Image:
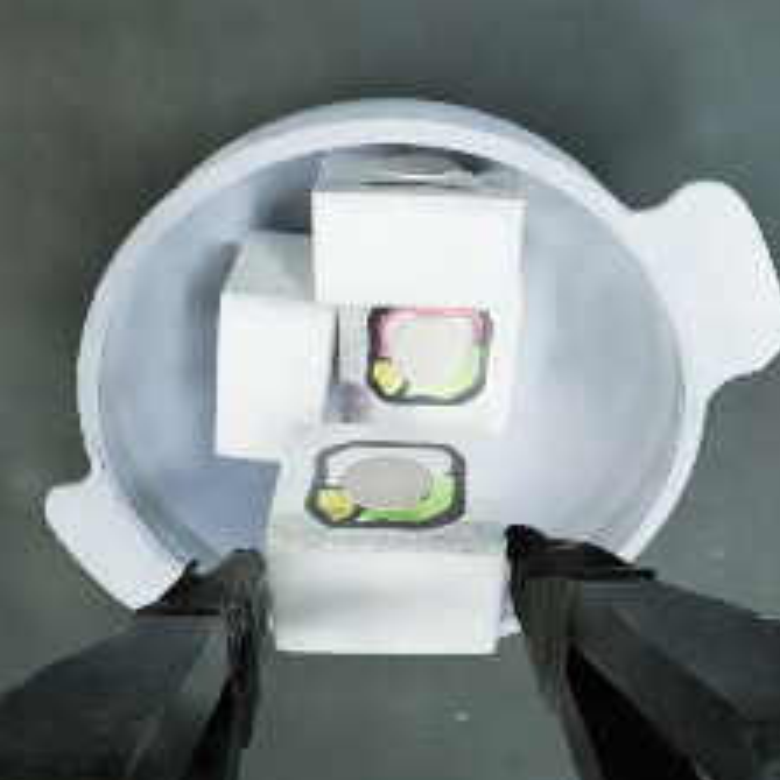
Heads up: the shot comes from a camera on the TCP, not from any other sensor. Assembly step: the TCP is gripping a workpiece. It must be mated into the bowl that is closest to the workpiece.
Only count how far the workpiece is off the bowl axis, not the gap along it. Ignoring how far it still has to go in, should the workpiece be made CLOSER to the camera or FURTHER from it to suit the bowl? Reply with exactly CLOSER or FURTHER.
CLOSER

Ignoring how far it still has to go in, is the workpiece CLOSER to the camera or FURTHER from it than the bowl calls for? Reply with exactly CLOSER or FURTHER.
FURTHER

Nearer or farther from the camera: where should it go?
nearer
